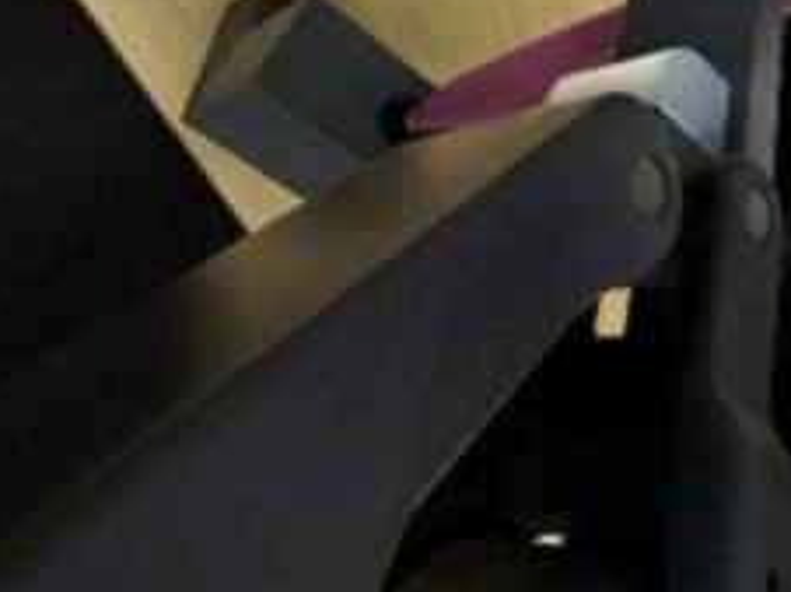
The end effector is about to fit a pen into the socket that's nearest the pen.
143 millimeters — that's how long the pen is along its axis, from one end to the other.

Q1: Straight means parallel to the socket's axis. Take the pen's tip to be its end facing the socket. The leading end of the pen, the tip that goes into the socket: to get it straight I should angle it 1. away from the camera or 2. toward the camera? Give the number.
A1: 1
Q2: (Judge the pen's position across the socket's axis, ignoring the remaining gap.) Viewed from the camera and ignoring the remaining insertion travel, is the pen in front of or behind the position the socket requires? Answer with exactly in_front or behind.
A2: in_front
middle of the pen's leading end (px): [410, 123]
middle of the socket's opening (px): [407, 124]
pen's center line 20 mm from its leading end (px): [498, 89]
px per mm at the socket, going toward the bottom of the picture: 5.2
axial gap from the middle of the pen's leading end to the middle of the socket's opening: 13 mm
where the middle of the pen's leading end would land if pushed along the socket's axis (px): [371, 138]
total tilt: 12.3°
